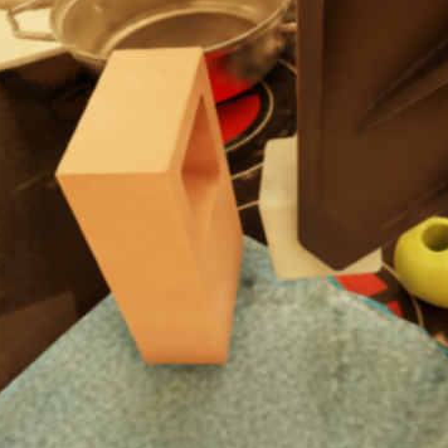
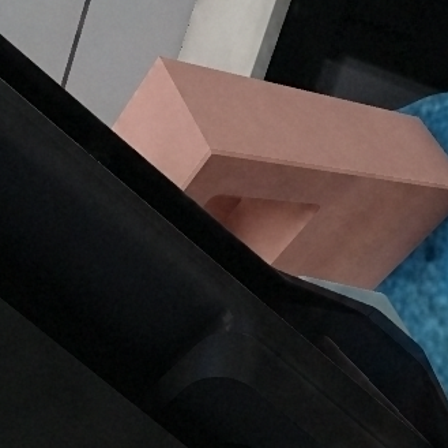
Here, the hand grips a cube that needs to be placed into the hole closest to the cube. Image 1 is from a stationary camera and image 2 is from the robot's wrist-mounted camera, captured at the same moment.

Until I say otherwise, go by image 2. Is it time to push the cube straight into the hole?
Not yet. Swing the cube's rear end 5° away from the camera, pivoting on its leading end. Twist it 6° counterclockwise, as seen from its rear end. Shift the cube 4.5 mm left and 9.2 mm toward the camera. Then guide it straight in.
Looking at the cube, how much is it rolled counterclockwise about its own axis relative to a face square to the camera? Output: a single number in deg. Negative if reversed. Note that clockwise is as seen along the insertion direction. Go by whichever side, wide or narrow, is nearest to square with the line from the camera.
+32
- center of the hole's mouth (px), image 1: (202, 172)
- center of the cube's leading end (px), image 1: (270, 208)
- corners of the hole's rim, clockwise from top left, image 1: (202, 90), (220, 171), (203, 254), (179, 173)
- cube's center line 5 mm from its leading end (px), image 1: (292, 206)
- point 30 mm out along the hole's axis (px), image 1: (337, 169)
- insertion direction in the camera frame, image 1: [-1.00, 0.02, 0.10]
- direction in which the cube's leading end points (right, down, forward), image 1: [-0.99, 0.10, 0.12]
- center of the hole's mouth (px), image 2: (228, 251)
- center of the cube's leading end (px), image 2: (298, 325)
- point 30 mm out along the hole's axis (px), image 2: (307, 402)
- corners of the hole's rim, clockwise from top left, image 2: (214, 192), (323, 205), (240, 298), (131, 298)
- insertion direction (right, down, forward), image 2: [-0.41, -0.74, 0.53]
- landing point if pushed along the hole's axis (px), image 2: (263, 261)
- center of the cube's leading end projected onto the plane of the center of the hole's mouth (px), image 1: (209, 209)
